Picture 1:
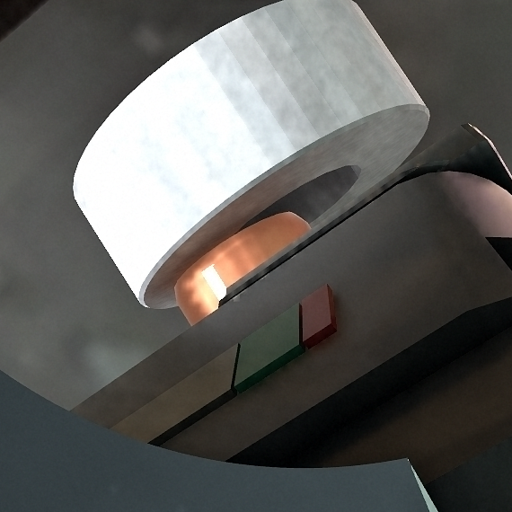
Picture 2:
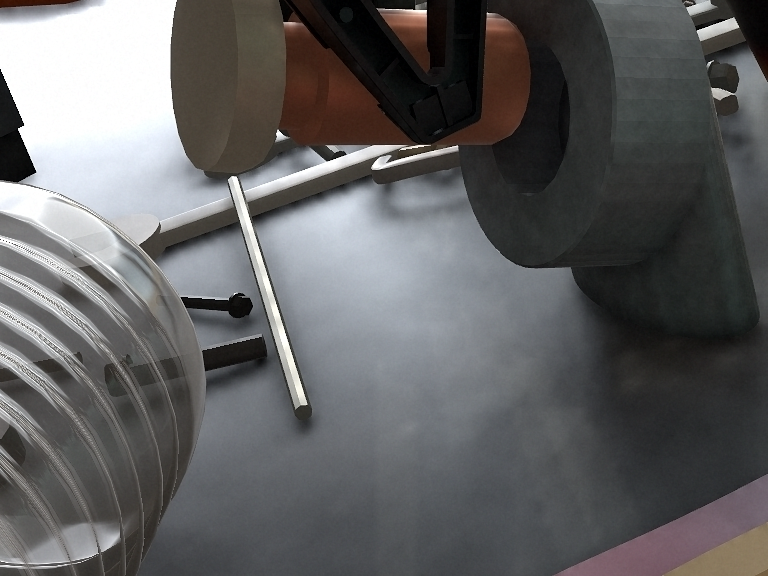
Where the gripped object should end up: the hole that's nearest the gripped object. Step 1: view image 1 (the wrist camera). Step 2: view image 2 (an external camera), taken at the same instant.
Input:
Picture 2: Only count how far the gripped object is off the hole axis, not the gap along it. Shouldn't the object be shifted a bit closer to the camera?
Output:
Yes
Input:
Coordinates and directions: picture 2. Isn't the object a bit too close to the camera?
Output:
No
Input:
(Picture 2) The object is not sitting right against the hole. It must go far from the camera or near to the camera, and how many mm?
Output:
Near to the camera, by 9.4 mm.
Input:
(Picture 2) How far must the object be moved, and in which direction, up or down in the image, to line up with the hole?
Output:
7.2 mm down
